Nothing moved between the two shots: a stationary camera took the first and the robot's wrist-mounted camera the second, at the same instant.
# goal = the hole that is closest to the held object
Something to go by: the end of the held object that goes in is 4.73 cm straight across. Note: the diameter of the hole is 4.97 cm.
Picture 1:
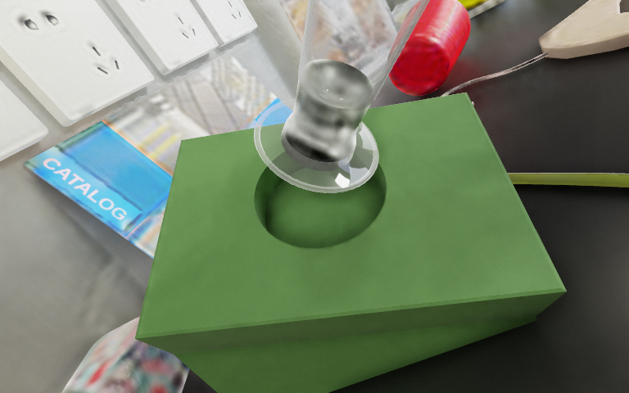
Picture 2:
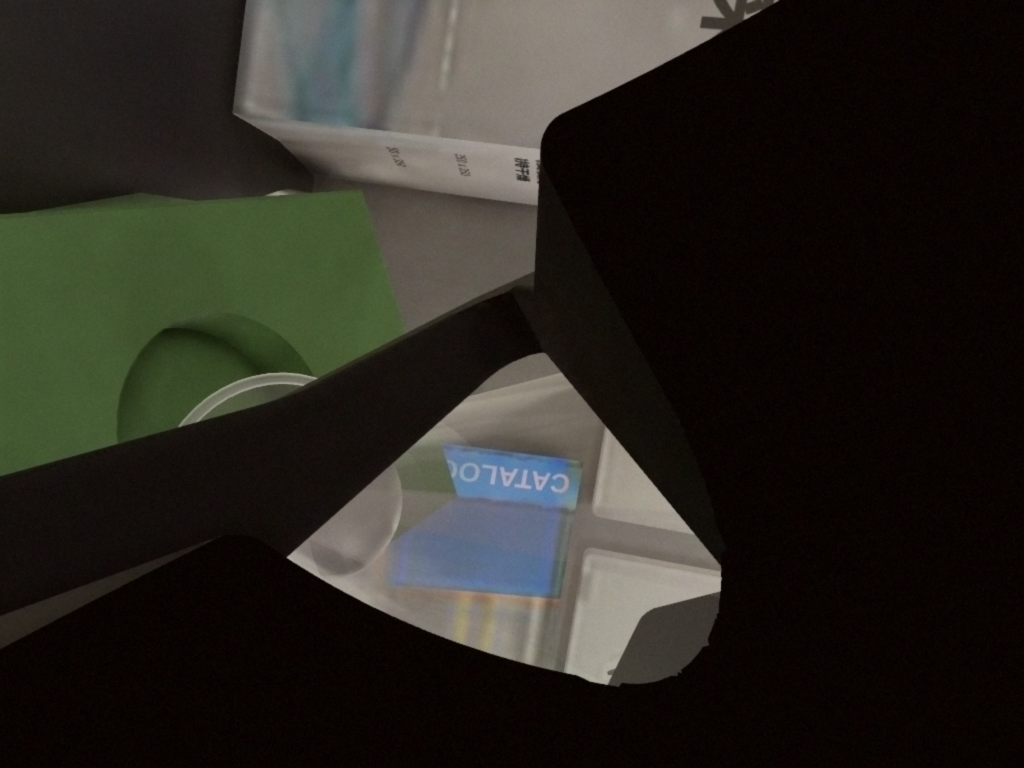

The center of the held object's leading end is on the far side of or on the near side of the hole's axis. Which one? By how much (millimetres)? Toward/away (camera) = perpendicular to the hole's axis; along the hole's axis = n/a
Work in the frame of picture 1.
far side, 13.2 mm
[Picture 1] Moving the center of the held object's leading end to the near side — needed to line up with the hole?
yes
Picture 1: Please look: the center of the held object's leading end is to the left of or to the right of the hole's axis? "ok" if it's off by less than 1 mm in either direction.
right
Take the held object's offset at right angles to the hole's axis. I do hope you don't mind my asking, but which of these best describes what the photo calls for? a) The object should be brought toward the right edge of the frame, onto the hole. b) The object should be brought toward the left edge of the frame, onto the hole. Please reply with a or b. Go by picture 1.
b
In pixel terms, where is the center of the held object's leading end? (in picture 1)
[317, 143]
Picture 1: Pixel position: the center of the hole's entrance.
[318, 188]
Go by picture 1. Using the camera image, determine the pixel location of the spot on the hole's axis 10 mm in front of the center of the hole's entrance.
[314, 171]
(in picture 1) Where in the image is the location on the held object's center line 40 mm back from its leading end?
[351, 43]
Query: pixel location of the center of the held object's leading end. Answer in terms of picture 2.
[283, 493]
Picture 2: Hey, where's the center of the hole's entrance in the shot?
[238, 432]
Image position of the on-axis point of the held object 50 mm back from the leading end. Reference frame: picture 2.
[399, 515]
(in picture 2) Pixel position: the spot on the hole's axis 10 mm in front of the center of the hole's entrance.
[270, 425]
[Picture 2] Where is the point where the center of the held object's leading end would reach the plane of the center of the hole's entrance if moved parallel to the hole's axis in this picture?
[251, 497]
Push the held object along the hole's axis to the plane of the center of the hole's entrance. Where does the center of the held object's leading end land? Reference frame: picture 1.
[321, 160]
